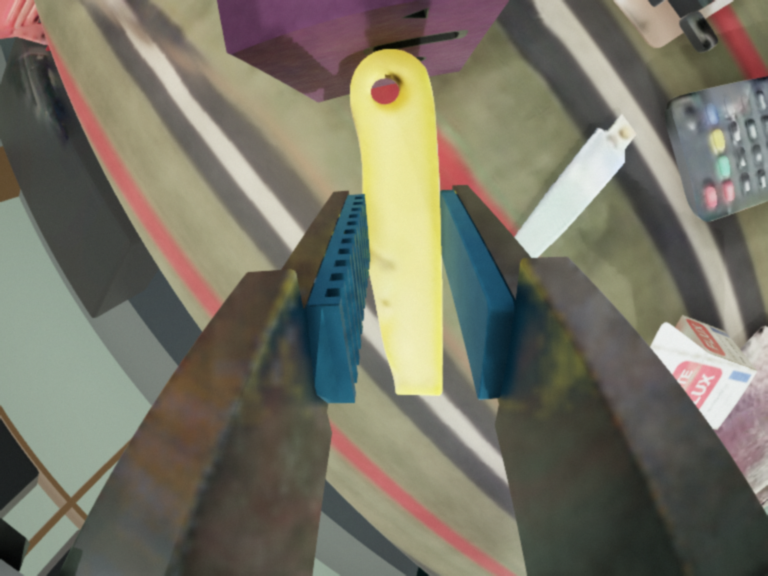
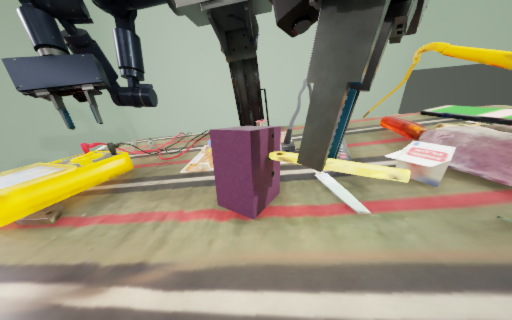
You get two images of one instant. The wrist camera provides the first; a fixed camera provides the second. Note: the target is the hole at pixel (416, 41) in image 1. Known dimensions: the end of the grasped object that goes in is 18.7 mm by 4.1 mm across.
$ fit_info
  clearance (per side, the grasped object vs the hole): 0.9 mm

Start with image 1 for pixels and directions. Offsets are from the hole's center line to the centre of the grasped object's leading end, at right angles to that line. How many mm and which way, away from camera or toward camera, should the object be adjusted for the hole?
3.4 mm away from the camera.
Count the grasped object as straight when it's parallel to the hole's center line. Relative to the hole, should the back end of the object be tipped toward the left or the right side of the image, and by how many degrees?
Toward the right side, 8 degrees
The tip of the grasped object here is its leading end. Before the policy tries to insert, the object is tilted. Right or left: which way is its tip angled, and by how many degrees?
Right, 8 degrees
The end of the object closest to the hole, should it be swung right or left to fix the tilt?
It should be swung left.
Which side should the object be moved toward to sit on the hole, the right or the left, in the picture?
right
